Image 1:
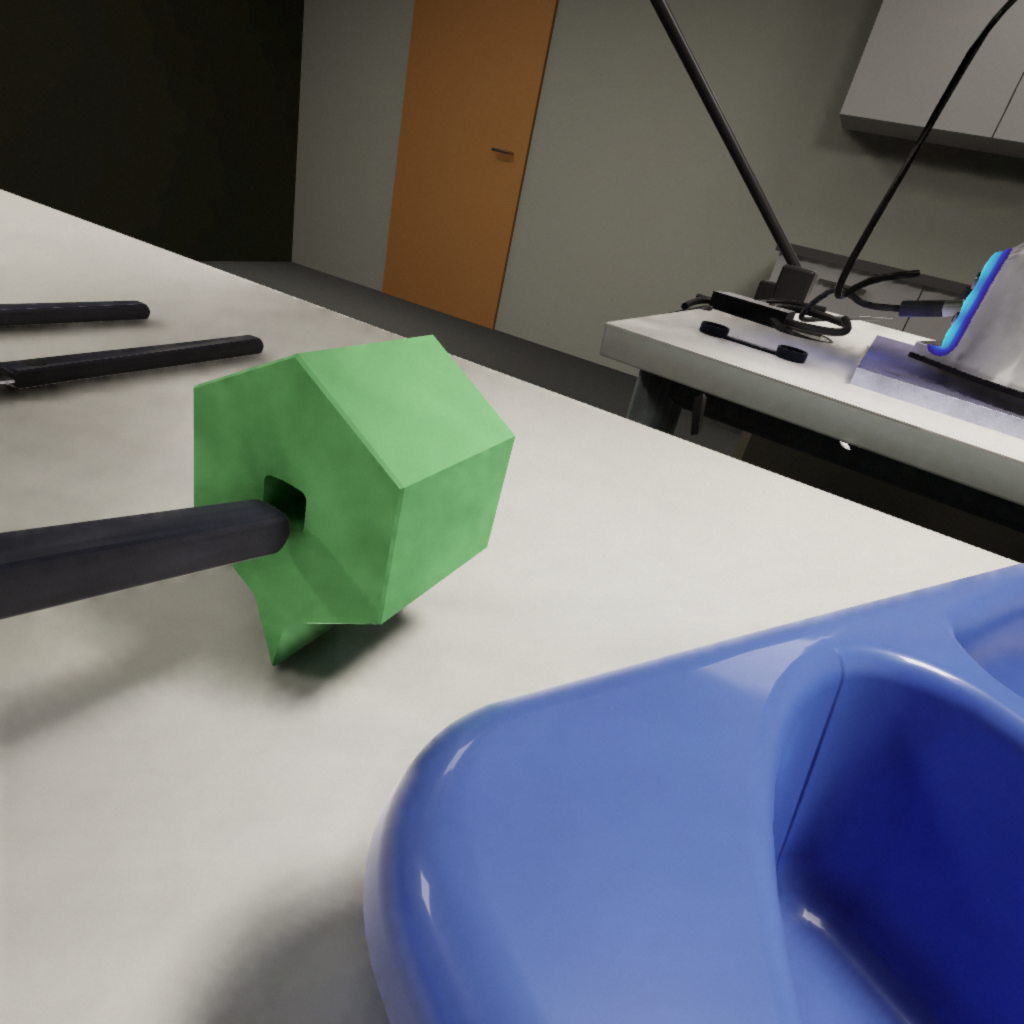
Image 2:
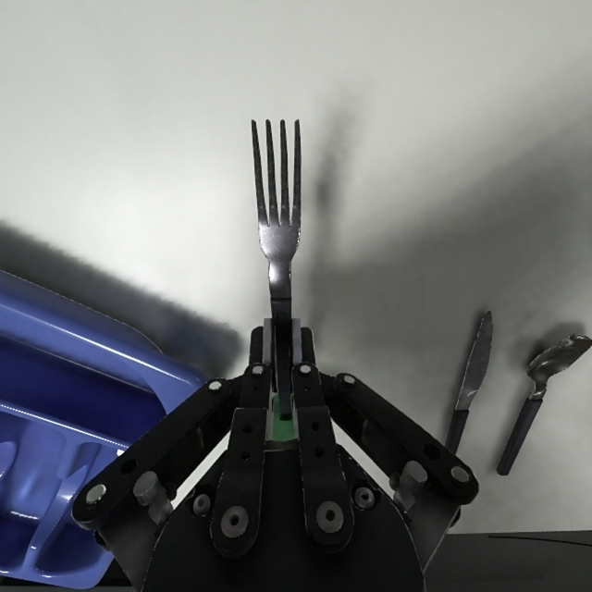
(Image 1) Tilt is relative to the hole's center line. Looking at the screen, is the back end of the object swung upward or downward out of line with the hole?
upward
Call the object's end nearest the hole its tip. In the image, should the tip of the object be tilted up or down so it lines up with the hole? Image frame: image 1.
up
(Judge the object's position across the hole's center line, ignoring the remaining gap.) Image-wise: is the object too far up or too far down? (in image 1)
Too far down
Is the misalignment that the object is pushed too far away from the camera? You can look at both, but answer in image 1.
Yes
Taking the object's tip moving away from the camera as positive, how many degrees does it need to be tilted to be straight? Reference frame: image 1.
-7°
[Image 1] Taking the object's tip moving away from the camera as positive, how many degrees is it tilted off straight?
7°
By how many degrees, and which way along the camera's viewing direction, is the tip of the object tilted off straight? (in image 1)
7° away from the camera
